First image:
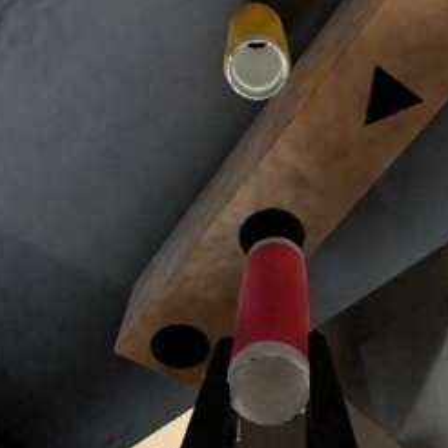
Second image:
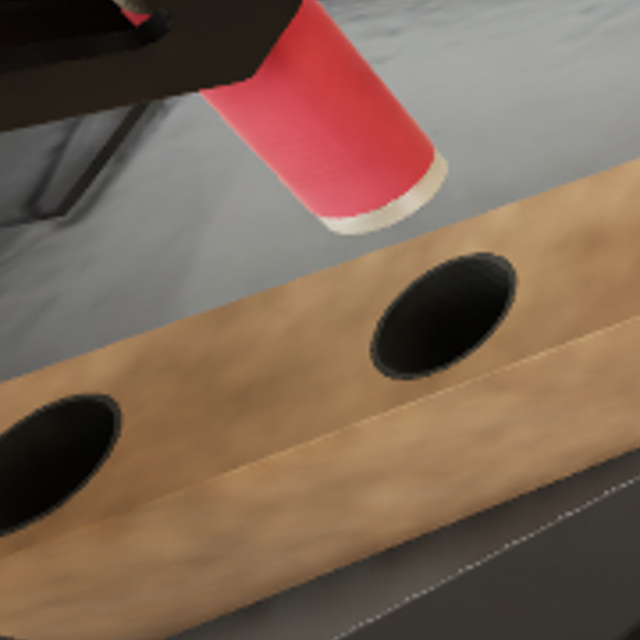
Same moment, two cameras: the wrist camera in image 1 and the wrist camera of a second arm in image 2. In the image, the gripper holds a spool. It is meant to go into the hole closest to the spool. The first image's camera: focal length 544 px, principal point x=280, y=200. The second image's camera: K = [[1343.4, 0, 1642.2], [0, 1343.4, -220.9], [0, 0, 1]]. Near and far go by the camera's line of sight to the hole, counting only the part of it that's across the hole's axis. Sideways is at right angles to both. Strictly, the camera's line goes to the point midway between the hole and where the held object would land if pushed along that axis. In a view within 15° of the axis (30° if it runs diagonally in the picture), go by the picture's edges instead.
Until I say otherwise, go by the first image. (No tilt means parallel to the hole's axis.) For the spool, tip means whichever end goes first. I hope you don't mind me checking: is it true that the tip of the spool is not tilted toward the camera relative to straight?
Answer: Yes

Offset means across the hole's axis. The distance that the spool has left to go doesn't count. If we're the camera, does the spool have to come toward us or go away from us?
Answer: away from us

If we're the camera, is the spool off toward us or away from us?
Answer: toward us

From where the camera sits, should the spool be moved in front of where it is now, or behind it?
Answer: behind

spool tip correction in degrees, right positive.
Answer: -3

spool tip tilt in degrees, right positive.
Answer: 3
